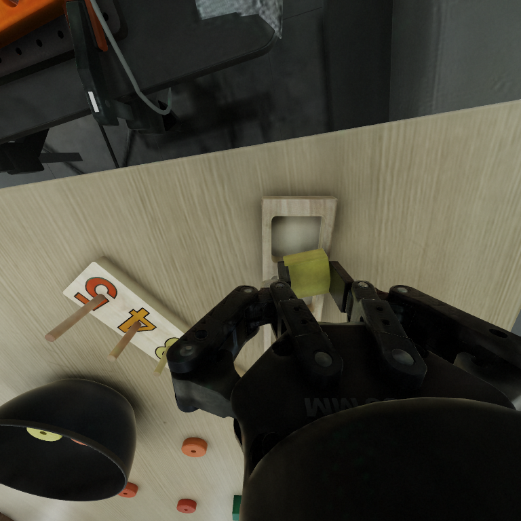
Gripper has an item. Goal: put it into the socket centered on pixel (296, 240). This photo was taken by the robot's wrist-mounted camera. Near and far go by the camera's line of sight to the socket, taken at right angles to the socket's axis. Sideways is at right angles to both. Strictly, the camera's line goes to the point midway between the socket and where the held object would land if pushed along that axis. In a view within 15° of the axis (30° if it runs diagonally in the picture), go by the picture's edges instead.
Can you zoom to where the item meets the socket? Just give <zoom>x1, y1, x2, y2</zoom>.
<zoom>220, 190, 360, 330</zoom>
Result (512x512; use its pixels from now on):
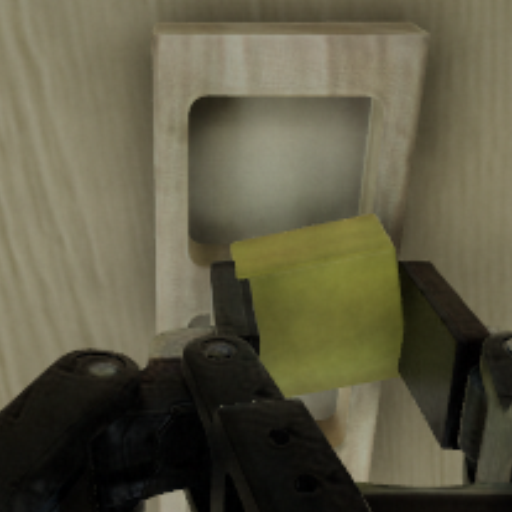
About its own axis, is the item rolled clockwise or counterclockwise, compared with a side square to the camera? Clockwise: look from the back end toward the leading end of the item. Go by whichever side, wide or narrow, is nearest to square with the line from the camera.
clockwise
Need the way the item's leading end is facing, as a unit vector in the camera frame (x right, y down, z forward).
[0.03, -0.44, 0.90]
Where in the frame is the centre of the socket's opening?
[280, 186]
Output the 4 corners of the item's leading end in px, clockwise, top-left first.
[228, 241], [375, 210], [391, 332], [254, 358]
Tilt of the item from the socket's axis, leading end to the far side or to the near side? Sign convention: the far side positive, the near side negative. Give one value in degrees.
0
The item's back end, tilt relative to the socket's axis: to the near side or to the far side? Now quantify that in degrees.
0°
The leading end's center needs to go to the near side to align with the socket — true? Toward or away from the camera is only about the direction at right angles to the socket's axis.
yes
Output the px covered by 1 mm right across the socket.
4.8
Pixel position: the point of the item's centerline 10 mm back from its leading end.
[319, 311]
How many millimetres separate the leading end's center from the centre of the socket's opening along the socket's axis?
3.0 mm
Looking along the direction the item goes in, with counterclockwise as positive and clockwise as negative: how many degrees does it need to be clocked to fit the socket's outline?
-14°
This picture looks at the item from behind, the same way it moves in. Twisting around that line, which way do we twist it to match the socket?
Clockwise.
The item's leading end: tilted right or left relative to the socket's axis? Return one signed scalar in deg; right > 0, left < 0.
0
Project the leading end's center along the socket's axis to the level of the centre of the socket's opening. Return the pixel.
[310, 281]
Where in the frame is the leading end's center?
[312, 288]
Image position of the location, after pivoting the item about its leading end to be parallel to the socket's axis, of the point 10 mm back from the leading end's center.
[319, 310]
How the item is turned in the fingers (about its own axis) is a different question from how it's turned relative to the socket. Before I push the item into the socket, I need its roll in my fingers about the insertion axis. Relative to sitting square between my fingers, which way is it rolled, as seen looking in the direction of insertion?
Counterclockwise
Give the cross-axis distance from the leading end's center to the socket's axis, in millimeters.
24.1 mm
